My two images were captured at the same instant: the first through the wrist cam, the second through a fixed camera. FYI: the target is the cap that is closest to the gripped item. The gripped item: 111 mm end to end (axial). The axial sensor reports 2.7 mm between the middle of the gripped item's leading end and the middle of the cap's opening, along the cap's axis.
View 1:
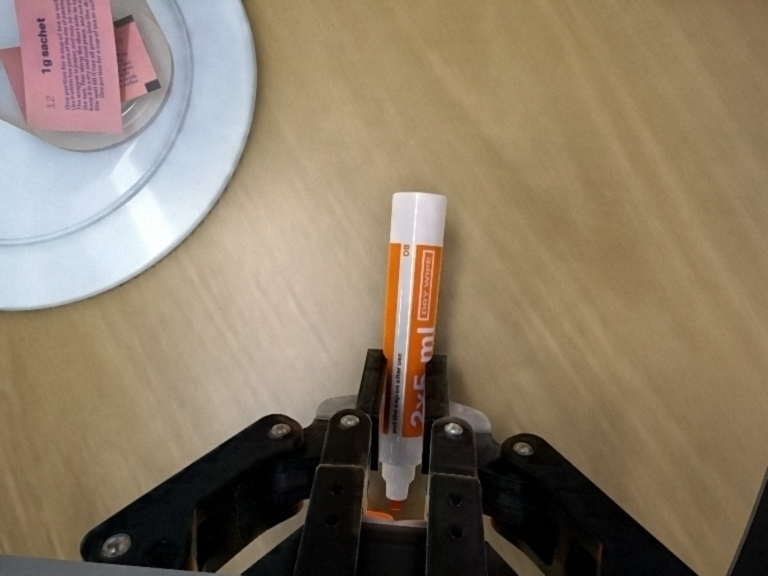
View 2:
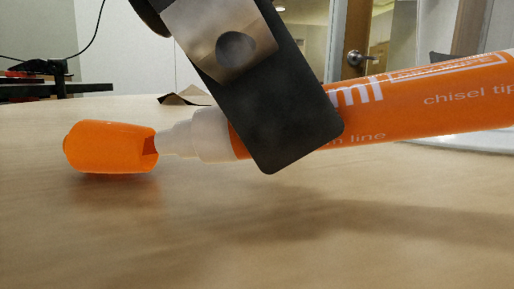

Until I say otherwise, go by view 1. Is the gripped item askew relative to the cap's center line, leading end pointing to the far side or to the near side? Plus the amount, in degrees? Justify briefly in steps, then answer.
If it were straight, the gripped item would be seen about 78° from end-on
It's seen about 66° from end-on
Its back end leans 78 - 66 = 12° to the near side, so its leading end points to the far side
Answer: far side, 12°
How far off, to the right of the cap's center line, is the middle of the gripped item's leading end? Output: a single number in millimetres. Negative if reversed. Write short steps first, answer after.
Leading end at [395, 511], cap at [372, 516]
Gap along the axis ≈ 2.7 mm
Pushed straight in, it lands at [394, 519]
Its miss has a component of 22.7 px right
Scale that way ≈ 2.84 px/mm
Offset = 22.7 / 2.84 = 8.0 mm
Answer: +8.0
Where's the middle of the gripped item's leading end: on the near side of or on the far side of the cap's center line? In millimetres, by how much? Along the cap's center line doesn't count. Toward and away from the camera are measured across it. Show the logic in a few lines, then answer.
View 1: leading end at [395, 511], cap at [372, 516]
View 2: leading end at [143, 149], cap at [149, 149]
Let g be the gap along the axis, d the offset away from view 1's camera, and s the offset to the right in view 1
s ≈ 8.0 mm
In view 1 it looks 2.1 mm out along the axis: 0.98 g + 0.22 d = 2.1
In view 2 it looks 0.0 mm across the axis (down is positive): 0.96 d + 0.29 s = 0.0
Solving: g = 2.7 mm, d = -2.4 mm
Answer: near side, 2.4 mm
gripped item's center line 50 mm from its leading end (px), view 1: [406, 371]
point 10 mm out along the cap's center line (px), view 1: [374, 486]
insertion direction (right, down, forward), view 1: [-0.08, 0.98, -0.15]
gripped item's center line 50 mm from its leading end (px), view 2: [311, 123]
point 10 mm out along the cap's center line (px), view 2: [178, 151]
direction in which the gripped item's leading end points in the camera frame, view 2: [-0.97, 0.14, 0.19]
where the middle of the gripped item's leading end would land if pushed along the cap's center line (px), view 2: [135, 148]
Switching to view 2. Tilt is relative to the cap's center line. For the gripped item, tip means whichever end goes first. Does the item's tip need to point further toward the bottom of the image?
No
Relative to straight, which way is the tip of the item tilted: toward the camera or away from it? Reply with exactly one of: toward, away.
away
